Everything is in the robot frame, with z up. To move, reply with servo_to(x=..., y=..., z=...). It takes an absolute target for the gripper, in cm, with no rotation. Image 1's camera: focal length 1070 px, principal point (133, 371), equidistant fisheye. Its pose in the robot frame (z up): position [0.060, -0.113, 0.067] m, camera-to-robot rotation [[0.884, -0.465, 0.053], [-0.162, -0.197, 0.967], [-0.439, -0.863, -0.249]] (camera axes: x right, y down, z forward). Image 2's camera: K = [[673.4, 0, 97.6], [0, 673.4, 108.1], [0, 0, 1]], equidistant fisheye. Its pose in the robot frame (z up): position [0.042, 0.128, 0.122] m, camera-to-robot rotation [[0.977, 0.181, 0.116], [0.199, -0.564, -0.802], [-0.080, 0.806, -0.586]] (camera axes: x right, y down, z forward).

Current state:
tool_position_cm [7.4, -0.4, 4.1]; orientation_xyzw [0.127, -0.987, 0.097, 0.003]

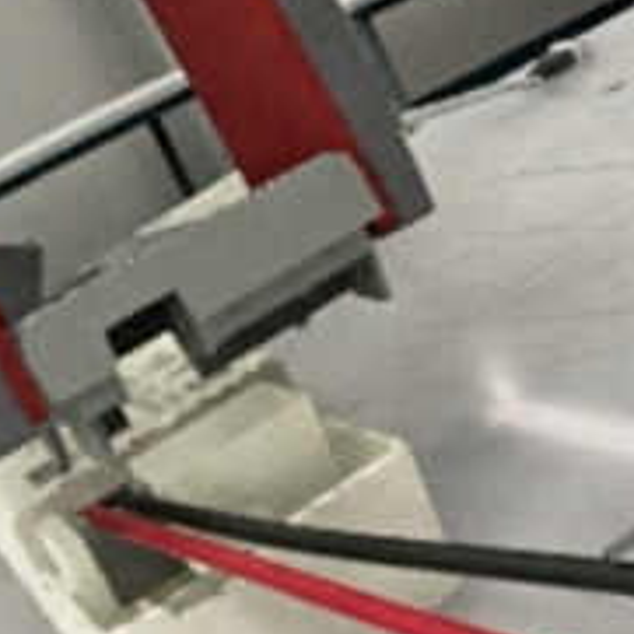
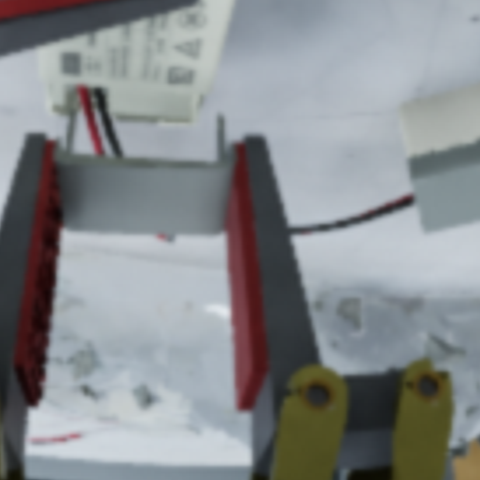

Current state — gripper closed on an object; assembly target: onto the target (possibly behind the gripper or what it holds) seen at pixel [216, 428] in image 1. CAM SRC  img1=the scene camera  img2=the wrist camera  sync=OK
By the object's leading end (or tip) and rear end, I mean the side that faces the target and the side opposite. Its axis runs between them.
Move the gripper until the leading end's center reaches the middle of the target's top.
servo_to(x=7.2, y=0.5, z=3.5)
